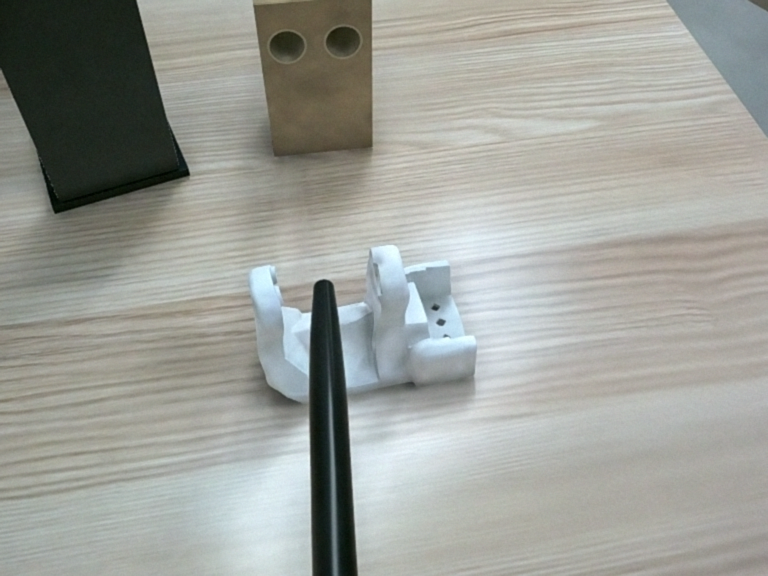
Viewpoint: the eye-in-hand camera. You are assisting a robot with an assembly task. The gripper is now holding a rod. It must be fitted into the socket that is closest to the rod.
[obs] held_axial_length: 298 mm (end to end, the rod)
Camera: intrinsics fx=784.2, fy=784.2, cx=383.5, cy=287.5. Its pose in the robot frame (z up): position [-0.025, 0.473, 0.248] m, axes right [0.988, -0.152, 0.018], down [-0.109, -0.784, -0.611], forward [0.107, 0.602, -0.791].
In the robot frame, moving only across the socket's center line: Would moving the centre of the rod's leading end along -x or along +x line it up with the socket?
-x
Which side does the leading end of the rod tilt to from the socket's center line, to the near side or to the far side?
Far side
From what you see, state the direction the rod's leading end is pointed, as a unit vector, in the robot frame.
[0.07, 0.99, -0.11]
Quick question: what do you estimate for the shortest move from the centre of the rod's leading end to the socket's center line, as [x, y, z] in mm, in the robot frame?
[-2.0, 0.0, -0.1]
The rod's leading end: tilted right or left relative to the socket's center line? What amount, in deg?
Right, 3.8°
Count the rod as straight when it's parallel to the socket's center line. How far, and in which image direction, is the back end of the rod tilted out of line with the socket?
3.8° to the left
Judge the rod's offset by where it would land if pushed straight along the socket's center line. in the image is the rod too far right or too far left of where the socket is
too far right
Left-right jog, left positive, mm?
2 mm
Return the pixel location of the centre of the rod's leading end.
(323, 283)
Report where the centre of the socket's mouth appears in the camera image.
(287, 46)
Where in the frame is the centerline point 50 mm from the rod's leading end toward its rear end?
(328, 403)
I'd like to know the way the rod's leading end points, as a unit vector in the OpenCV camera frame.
[-0.08, -0.72, 0.69]
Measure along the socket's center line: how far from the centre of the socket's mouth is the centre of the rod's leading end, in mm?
135 mm
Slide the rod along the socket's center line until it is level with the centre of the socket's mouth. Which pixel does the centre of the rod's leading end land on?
(291, 46)
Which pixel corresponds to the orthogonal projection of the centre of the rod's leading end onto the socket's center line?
(317, 284)
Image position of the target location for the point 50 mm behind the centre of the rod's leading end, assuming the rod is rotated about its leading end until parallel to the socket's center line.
(341, 412)
